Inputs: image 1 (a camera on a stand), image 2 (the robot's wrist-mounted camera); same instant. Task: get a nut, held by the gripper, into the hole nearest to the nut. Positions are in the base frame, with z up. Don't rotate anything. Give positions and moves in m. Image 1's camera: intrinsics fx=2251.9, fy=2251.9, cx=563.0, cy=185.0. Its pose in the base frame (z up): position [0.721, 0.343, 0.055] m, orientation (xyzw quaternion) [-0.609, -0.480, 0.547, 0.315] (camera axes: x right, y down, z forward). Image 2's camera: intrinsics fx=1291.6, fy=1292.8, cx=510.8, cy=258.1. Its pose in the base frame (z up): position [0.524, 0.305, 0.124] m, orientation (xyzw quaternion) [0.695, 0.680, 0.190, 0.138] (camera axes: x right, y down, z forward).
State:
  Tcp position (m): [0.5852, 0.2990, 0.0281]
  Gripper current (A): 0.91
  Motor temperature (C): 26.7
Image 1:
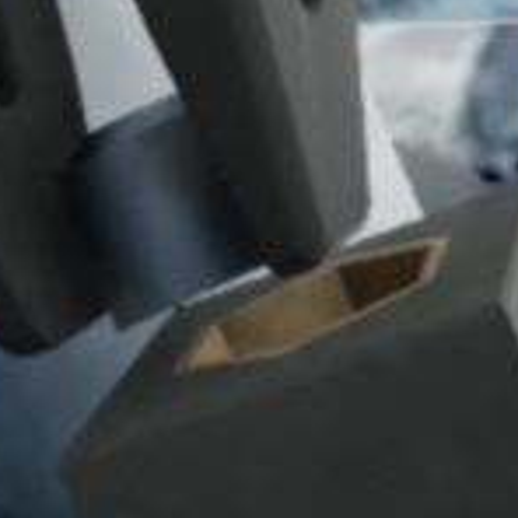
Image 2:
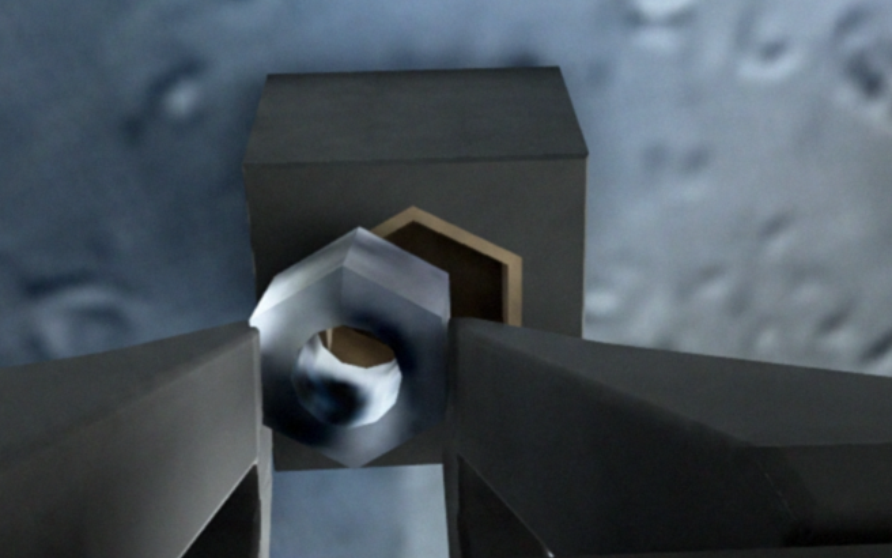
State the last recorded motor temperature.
26.7 C

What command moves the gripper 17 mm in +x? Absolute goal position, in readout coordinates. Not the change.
[0.6022, 0.2990, 0.0281]

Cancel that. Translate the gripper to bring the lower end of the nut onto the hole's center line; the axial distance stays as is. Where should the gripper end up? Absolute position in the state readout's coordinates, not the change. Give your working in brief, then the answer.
Now at [0.5852, 0.2990, 0.0281]
Move by [0.0012, 0.0045, 0.0000]
x: 0.5852 + 0.0012 = 0.5864
y: 0.2990 + 0.0045 = 0.3035
z: 0.0281 + 0.0000 = 0.0281
Answer: [0.5864, 0.3035, 0.0281]
